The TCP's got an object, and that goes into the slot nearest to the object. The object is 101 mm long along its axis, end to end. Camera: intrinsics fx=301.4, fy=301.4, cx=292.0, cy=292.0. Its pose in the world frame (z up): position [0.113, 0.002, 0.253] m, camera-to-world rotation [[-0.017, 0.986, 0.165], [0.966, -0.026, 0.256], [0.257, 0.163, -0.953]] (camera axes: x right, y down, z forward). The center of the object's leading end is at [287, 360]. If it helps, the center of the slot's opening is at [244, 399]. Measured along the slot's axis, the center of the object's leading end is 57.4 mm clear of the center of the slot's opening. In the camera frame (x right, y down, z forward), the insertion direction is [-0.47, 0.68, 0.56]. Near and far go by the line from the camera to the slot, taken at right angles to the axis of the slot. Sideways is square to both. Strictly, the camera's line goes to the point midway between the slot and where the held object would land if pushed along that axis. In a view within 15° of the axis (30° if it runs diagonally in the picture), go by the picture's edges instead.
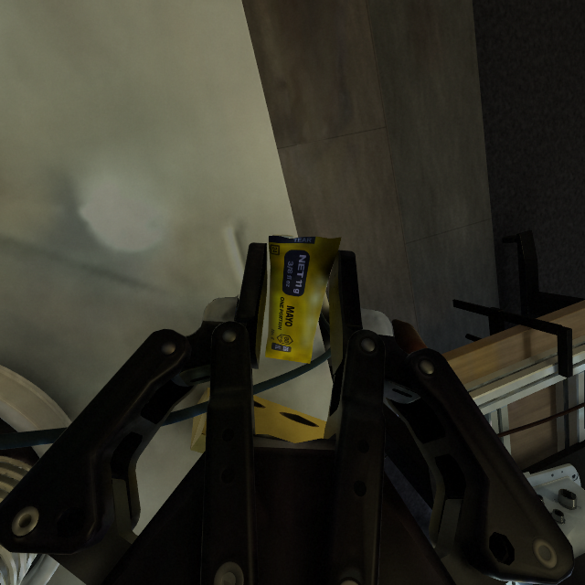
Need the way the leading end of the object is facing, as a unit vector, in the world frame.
[0.78, 0.09, -0.61]
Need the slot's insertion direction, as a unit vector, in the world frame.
[0.77, -0.32, -0.54]
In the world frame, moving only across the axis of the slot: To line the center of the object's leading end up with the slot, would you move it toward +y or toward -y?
-y
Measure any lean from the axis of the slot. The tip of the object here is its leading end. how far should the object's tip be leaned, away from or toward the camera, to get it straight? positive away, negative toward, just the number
-19°
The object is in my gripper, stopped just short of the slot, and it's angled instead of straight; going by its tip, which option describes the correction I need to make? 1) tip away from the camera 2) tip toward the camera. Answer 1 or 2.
2
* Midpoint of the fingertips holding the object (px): [301, 260]
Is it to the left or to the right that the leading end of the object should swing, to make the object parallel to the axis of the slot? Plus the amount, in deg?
Left, 16°
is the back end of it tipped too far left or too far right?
left
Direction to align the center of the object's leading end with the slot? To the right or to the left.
Left
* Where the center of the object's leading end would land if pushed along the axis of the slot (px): [252, 402]
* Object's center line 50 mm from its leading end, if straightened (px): [328, 309]
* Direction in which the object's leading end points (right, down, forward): [-0.08, 0.67, 0.74]
